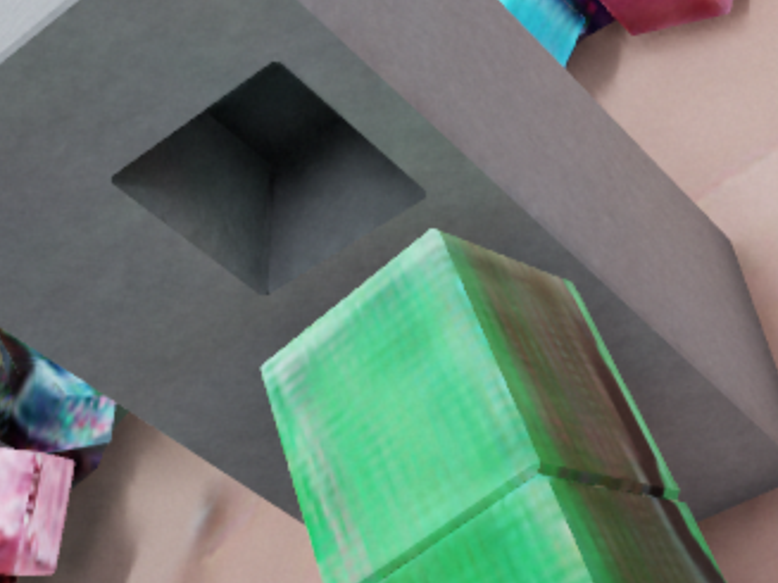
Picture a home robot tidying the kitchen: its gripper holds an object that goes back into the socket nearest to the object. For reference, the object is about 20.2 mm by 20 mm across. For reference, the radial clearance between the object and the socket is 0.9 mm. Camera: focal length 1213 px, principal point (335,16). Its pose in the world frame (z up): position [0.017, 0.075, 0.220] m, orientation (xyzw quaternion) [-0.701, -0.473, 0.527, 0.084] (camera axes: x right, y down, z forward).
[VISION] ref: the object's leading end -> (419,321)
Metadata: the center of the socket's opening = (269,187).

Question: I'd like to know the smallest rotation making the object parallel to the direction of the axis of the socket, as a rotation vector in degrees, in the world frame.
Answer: [0, -19, -6]
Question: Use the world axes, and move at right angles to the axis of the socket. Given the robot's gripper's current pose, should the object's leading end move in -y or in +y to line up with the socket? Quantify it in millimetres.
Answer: -y, 10.3 mm
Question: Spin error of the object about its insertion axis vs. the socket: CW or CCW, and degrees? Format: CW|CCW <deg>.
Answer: CCW 4
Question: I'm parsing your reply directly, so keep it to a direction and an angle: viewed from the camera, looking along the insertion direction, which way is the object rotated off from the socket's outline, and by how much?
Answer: counterclockwise 4°
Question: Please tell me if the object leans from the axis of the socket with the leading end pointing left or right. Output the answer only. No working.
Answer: Left
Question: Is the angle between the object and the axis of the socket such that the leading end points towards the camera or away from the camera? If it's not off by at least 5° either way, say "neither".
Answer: Towards
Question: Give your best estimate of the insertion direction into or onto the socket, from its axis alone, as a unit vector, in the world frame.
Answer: [-1.00, 0.00, 0.00]
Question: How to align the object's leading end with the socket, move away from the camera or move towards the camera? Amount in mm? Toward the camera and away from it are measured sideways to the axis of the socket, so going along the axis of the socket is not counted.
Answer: Away, 0.2 mm
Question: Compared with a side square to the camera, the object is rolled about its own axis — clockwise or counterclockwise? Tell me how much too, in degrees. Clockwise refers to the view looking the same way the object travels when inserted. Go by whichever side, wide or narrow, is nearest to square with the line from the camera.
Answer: Counterclockwise, 30°
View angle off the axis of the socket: 43°
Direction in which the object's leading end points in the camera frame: [-0.29, -0.68, 0.67]
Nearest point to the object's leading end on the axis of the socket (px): (259,322)
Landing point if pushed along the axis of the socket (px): (410,185)
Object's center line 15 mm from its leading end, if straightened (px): (429,479)
